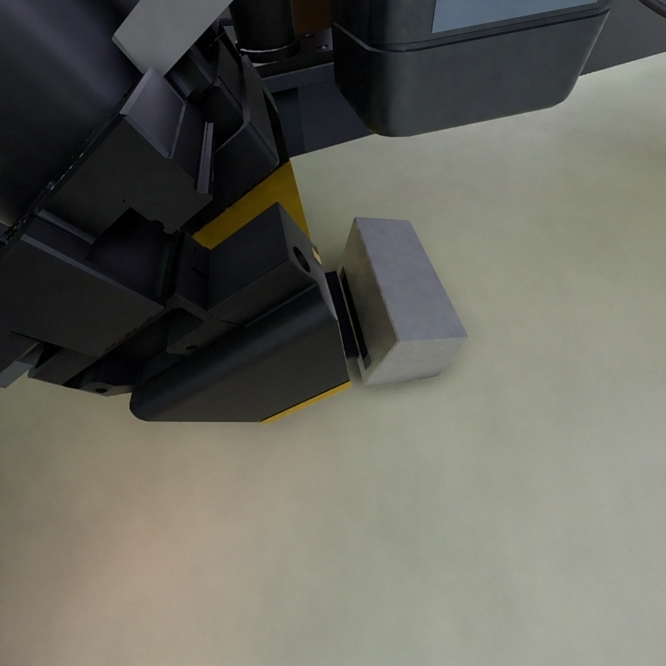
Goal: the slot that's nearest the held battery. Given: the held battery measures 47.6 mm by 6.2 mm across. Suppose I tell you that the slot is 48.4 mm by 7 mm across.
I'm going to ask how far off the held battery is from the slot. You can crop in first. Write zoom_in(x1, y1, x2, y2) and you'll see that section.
zoom_in(270, 240, 420, 390)
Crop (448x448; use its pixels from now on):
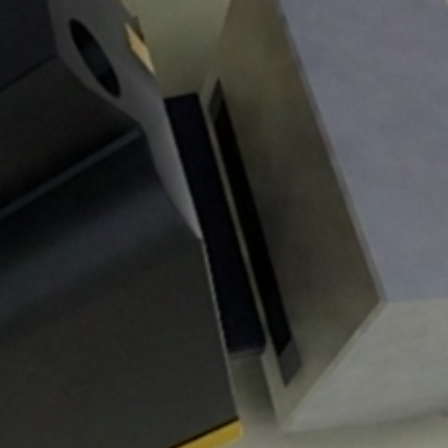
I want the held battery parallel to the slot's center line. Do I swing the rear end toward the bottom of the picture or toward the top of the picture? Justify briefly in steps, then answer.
Leading end at (230, 216)
10 mm back along its center line: (172, 229)
If it were straight, that would be at (172, 218)
The difference has a component of 10.7 px toward the bottom of the picture
At about 6.09 px/mm, that's 10.7 / 6.09 = 1.8 mm
Its rear end leans asin(1.8 / 10) = 10° that way, so its leading end points toward the top of the picture
Answer: up
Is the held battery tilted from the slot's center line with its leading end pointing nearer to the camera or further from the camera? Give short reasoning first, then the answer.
If it were straight, the held battery would be seen about 71° from end-on
It's seen about 83° from end-on
Its rear end leans 83 - 71 = 12° further from the camera, so its leading end points nearer to the camera
Answer: nearer
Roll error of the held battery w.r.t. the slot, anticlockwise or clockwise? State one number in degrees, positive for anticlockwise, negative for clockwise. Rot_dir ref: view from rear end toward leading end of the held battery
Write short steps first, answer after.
Across its leading end, its midline runs from (198, 99) to (267, 349)
Matched to the slot, that would run from (199, 110) to (268, 342)
So it's rolled about 7° clockwise
Answer: -7
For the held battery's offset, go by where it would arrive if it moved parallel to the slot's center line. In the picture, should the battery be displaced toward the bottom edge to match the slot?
Yes
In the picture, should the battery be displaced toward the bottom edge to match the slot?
Yes
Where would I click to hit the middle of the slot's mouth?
(248, 219)
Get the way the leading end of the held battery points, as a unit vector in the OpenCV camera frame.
[0.98, -0.21, 0.06]
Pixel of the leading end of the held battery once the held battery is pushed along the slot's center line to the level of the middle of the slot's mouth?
(247, 216)
